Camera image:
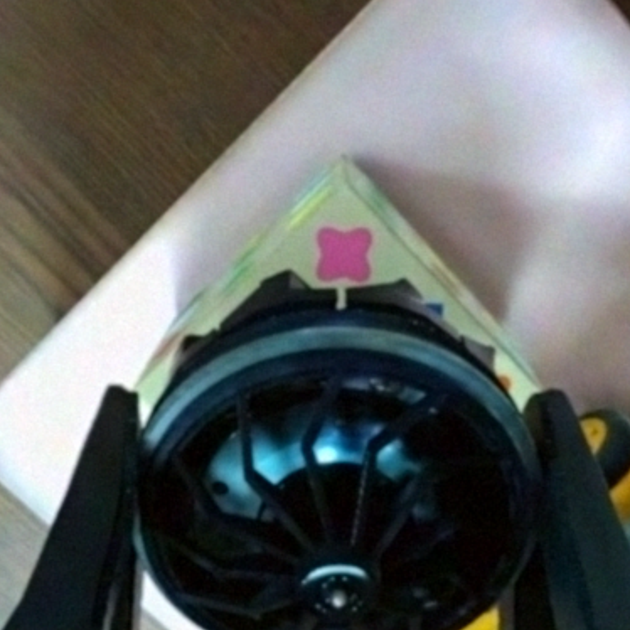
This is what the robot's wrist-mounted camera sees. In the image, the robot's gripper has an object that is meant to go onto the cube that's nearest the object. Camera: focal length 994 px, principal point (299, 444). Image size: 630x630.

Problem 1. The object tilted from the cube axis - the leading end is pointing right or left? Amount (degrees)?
Left, 1°
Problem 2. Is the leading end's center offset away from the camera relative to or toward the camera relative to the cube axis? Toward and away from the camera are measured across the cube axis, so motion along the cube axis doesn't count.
Toward
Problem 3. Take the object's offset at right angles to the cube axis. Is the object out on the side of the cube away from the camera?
No
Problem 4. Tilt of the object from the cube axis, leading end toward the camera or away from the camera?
Toward
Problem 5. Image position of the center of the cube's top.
(339, 397)
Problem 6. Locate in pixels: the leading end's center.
(333, 420)
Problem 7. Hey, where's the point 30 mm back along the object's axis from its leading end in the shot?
(340, 553)
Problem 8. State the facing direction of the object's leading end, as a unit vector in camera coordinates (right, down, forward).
[0.00, -0.55, 0.84]
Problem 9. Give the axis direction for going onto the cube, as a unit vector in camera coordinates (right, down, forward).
[0.03, -0.35, 0.94]
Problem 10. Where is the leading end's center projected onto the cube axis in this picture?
(342, 481)
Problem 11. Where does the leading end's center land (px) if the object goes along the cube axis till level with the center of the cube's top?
(332, 347)
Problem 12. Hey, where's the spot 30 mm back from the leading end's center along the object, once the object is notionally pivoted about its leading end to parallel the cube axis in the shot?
(334, 506)
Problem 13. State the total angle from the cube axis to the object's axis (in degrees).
13°
